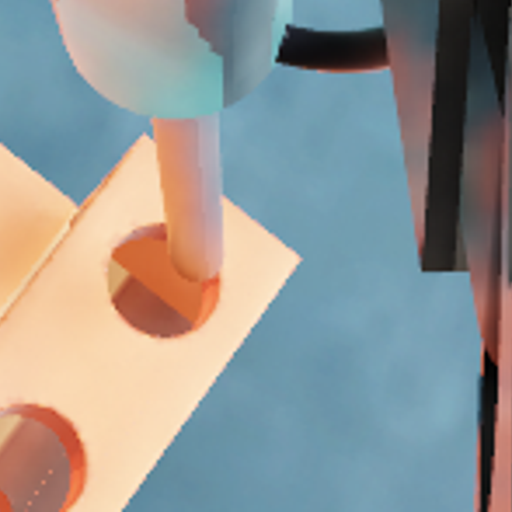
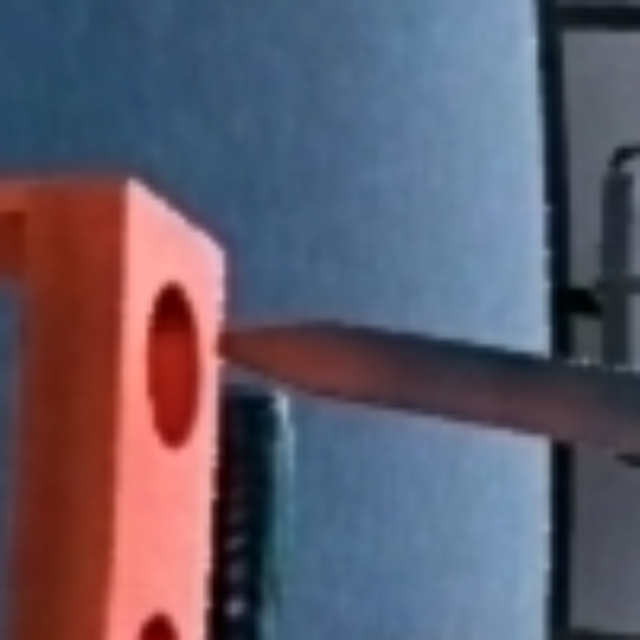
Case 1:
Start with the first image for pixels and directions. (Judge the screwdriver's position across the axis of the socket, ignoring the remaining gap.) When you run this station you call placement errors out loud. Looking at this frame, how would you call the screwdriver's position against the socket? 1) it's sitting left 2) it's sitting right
2
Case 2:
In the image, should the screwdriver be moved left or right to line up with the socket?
Left
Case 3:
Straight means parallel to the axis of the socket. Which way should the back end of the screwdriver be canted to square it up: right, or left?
It should be canted right.
